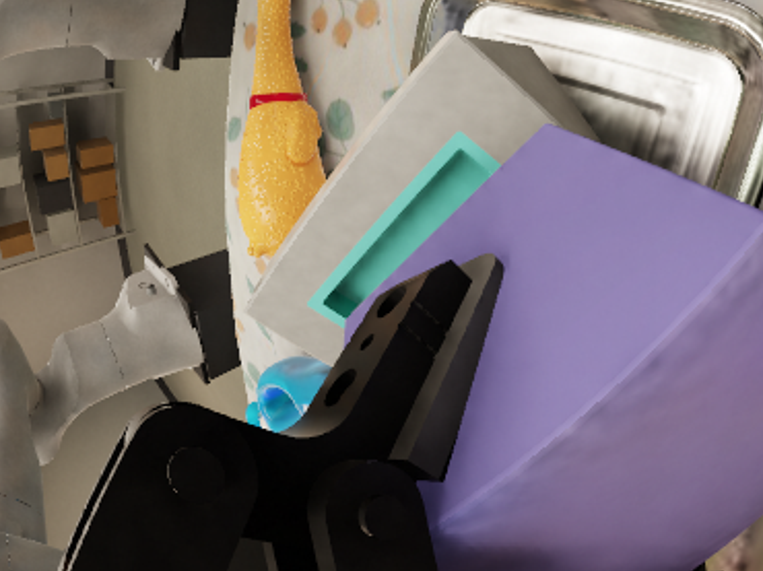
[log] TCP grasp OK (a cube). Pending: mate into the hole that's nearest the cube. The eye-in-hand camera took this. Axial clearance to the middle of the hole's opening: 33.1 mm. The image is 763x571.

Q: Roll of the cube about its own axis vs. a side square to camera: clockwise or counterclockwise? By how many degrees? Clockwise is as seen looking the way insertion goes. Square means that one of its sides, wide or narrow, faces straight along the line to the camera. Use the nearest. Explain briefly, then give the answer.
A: Across its leading end, its midline runs from [450, 387] to [626, 208]
Square to the camera, that would run from [428, 371] to [641, 230]
So it's rolled about 15° counterclockwise
Answer: Counterclockwise, 15°
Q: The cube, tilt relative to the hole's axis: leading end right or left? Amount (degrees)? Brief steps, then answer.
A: Leading end at [536, 303]
50 mm back along its center line: [626, 432]
If it were straight, that would be at [609, 444]
The difference has a component of 19.8 px right
At about 5.58 px/mm, that's 19.8 / 5.58 = 3.5 mm
Its rear end leans asin(3.5 / 50) = 4° that way, so its leading end points left
Answer: Left, 4°
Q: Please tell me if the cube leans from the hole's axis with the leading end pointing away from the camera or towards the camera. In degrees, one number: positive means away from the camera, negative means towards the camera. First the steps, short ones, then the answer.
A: Leading end at [536, 303]
50 mm back along its center line: [626, 432]
If it were straight, that would be at [609, 444]
The difference has a component of 3.7 px towards the camera
At about 3.02 px/mm, that's 3.7 / 3.02 = 1.2 mm
Its rear end leans asin(1.2 / 50) = 1° that way, so its leading end points away from the camera
Answer: 1
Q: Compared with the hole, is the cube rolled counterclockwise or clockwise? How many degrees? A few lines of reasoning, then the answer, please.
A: Across its leading end, its midline runs from [450, 387] to [626, 208]
Matched to the hole, that would run from [456, 391] to [621, 203]
So it's rolled about 4° clockwise
Answer: Clockwise, 4°
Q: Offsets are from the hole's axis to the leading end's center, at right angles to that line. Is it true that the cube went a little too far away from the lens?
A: No
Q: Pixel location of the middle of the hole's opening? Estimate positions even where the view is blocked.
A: [469, 289]
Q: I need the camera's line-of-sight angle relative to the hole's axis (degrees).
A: 32°
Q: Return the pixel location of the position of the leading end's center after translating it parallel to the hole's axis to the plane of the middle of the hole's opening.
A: [509, 249]
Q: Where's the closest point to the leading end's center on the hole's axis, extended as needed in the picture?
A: [486, 349]
